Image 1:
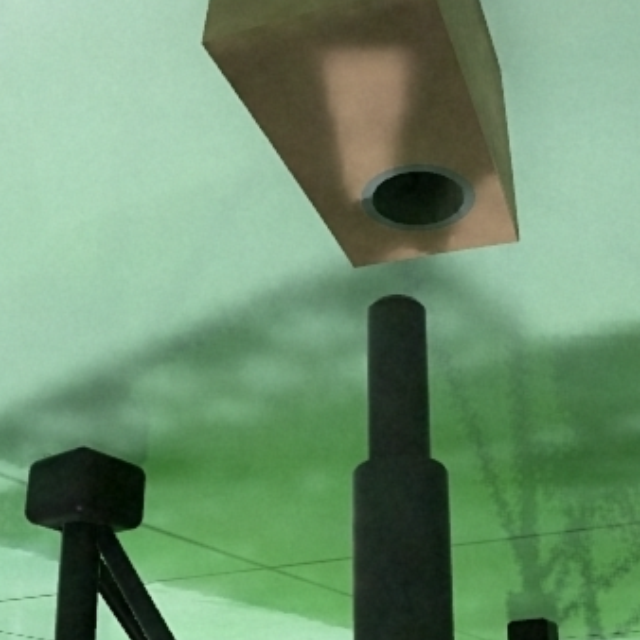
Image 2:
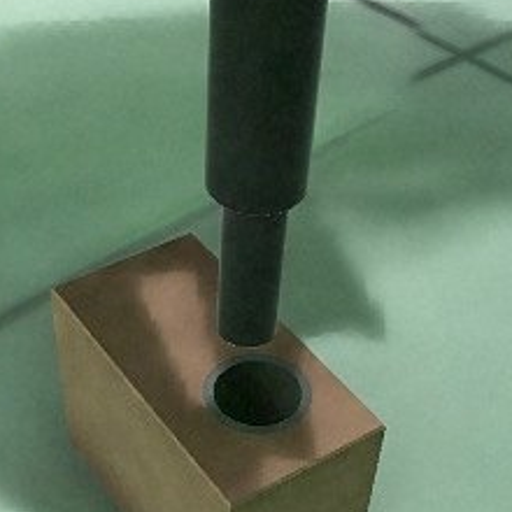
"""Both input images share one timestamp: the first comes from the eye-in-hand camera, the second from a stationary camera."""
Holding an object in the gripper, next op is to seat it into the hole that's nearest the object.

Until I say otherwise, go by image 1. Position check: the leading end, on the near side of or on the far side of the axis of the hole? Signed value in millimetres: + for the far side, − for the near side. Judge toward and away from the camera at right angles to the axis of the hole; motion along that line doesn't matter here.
2.9
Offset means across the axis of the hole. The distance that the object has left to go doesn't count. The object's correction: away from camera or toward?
Toward the camera.
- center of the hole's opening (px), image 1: (418, 199)
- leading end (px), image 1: (396, 306)
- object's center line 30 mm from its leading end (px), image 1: (401, 527)
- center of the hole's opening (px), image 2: (257, 392)
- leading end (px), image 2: (246, 330)
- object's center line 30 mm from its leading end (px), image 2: (259, 132)
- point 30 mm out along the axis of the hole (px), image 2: (269, 223)
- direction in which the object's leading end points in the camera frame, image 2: [-0.04, 0.64, 0.77]
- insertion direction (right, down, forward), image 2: [-0.03, 0.64, 0.77]
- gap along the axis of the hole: 15.6 mm
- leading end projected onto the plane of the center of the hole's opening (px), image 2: (242, 412)
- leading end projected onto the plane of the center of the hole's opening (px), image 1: (394, 211)
